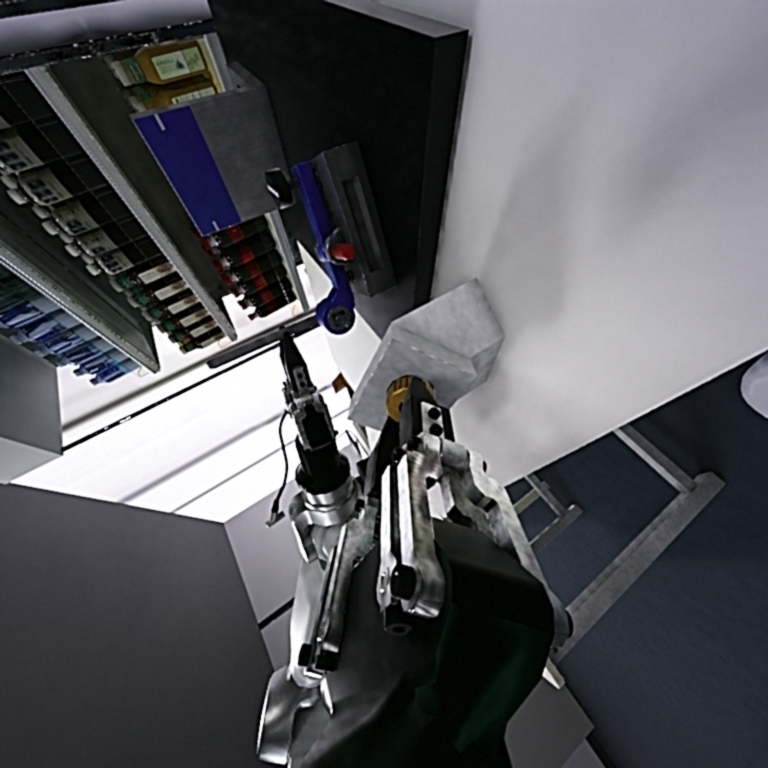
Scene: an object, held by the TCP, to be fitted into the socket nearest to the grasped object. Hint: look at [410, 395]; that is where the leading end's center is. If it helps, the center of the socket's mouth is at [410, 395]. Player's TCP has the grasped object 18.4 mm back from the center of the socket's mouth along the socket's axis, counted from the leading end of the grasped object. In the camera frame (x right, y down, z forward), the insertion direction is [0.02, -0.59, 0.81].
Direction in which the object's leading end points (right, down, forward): [0.08, -0.58, 0.81]
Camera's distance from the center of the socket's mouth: 20.4 cm
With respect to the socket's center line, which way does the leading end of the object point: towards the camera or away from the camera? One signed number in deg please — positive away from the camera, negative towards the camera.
1
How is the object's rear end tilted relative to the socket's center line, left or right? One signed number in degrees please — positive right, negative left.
-3
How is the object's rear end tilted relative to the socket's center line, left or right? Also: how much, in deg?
Left, 3 degrees
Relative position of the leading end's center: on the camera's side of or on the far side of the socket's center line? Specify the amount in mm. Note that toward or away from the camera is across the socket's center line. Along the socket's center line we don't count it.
Camera's side, 13.9 mm
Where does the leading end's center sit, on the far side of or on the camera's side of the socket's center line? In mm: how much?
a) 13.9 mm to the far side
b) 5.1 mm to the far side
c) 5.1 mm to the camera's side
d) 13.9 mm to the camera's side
d
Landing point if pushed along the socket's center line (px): [409, 378]
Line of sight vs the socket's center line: 38 degrees
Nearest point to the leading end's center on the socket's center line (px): [412, 412]
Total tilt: 4 degrees
